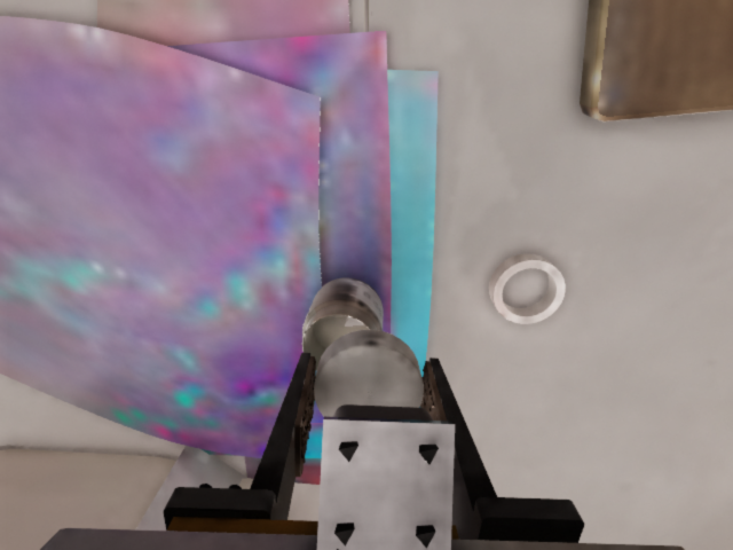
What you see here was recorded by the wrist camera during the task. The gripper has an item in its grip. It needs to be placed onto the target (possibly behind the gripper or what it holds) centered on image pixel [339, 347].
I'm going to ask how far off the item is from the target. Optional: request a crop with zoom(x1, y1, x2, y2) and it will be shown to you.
zoom(250, 200, 520, 470)
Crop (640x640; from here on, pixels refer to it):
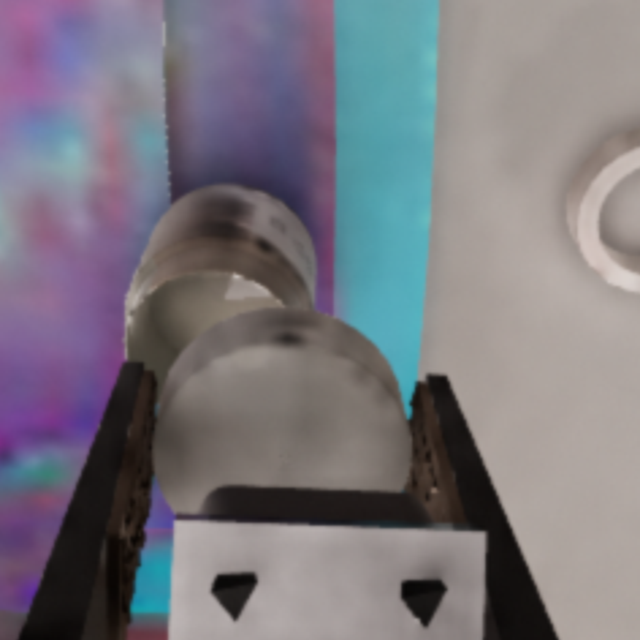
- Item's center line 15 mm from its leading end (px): (282, 458)
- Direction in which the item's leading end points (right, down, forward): [-0.01, -0.34, 0.94]
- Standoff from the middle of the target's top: 40.6 mm
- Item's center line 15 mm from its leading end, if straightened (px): (277, 460)
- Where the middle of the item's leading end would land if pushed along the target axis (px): (289, 314)
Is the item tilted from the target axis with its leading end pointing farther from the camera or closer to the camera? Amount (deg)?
Farther, 2°
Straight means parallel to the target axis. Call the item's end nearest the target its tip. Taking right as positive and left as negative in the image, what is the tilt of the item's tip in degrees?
-3°
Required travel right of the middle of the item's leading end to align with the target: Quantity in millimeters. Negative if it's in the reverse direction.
-17.3
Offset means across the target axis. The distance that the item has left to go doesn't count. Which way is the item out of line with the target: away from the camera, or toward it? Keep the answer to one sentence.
It is out of line toward the camera.
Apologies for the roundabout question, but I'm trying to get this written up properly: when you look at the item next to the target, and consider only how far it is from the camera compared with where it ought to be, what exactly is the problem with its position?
It's too close to the camera
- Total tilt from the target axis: 4°
